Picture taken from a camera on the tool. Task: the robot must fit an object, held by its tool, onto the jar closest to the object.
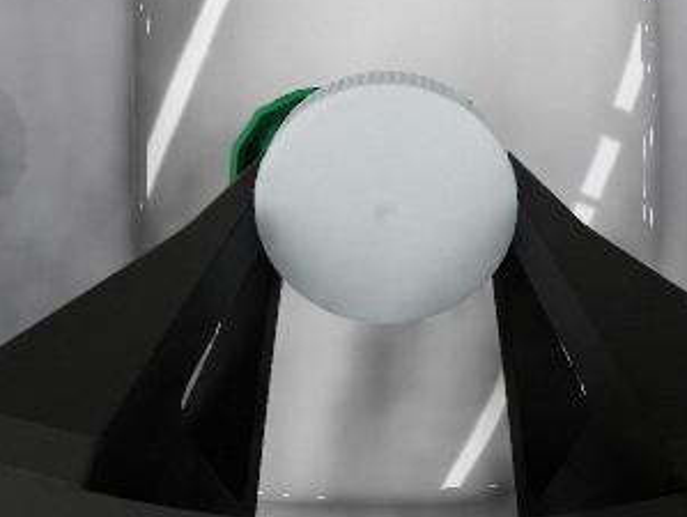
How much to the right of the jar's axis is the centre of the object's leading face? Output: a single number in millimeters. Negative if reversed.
13.5
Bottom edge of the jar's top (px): (316, 267)
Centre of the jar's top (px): (316, 178)
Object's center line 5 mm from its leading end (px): (386, 204)

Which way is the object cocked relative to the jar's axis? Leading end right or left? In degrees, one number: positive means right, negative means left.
0
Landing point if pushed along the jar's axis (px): (386, 181)
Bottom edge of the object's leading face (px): (386, 298)

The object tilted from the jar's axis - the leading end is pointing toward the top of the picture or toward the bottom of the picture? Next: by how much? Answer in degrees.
Up, 14°

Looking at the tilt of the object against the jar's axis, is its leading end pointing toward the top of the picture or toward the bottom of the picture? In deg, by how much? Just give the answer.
Up, 14°

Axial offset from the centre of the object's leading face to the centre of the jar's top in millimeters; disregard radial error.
Unclear when looking along the axis: probably 13 to 26 mm. A side view would settle it.
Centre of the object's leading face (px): (386, 192)
